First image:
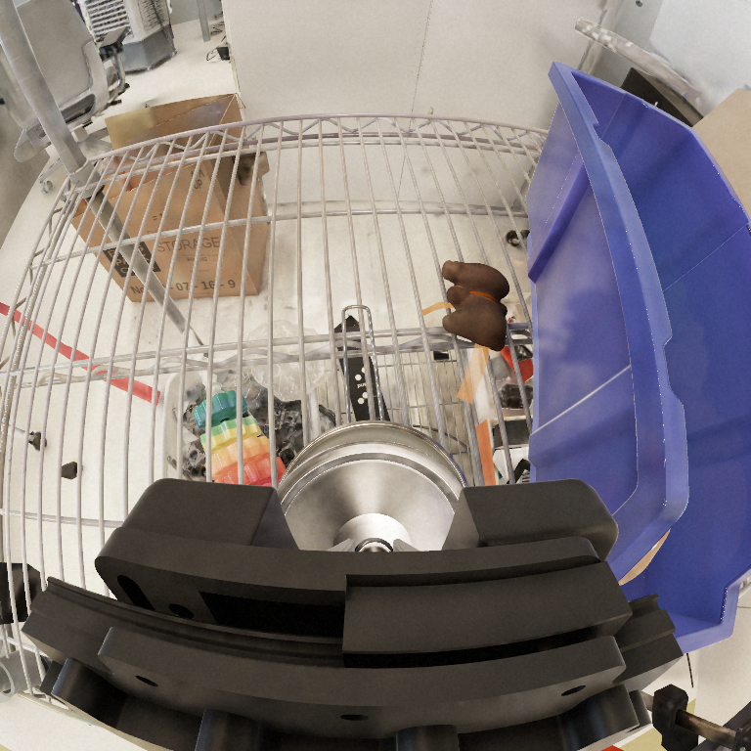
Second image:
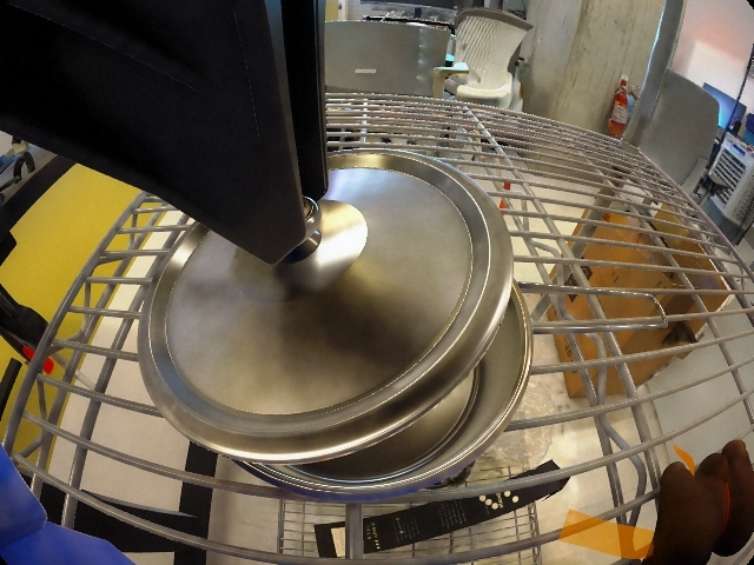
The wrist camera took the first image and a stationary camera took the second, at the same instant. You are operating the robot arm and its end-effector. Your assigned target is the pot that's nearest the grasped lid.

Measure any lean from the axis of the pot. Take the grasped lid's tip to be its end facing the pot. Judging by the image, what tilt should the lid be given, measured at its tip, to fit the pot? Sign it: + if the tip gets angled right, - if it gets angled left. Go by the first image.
3°
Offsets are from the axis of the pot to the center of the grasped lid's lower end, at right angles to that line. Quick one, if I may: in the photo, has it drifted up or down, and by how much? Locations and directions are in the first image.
Down, 13.3 mm
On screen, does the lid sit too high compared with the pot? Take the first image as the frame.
No
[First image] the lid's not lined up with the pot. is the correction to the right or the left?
to the right
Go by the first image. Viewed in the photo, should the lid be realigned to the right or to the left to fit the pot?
Right
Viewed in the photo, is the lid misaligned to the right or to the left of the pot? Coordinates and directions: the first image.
Left
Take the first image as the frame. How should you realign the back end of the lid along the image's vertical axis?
Tilt it up
